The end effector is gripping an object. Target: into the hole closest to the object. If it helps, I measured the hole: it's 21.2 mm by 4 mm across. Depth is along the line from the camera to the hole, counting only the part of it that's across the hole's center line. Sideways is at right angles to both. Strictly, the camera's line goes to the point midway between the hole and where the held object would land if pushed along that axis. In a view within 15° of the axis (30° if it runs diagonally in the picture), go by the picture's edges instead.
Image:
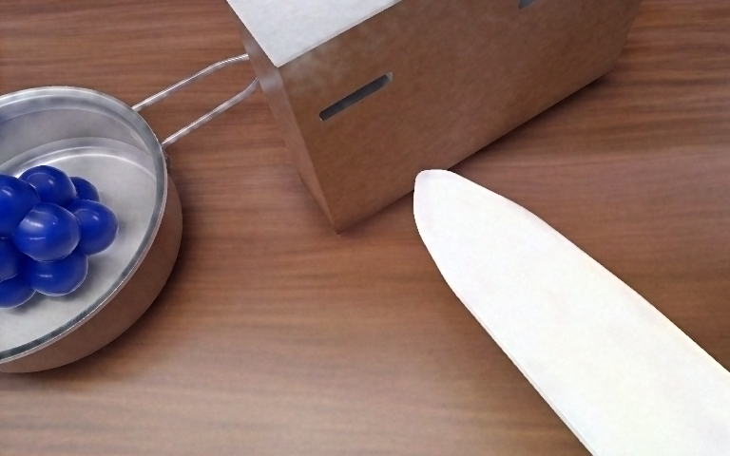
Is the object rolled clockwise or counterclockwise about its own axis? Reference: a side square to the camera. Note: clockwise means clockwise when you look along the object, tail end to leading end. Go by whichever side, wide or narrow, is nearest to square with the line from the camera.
Clockwise

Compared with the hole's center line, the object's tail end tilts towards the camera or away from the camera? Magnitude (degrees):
7 degrees towards

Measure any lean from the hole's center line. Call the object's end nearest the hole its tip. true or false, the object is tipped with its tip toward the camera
false

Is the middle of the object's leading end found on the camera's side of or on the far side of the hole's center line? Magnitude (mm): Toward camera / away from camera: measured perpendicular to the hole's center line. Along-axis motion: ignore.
0.6 mm to the far side

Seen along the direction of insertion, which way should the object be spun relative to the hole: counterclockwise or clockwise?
It should be spun clockwise.

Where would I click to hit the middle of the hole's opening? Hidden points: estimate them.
(356, 96)

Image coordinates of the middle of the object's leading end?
(421, 172)

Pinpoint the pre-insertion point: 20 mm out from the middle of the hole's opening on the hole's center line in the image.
(401, 152)

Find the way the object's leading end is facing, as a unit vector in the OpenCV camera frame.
[-0.51, -0.68, 0.53]

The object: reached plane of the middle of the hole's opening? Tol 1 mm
No

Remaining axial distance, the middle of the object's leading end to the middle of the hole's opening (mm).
27.0 mm

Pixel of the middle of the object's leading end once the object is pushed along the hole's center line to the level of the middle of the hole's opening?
(359, 96)
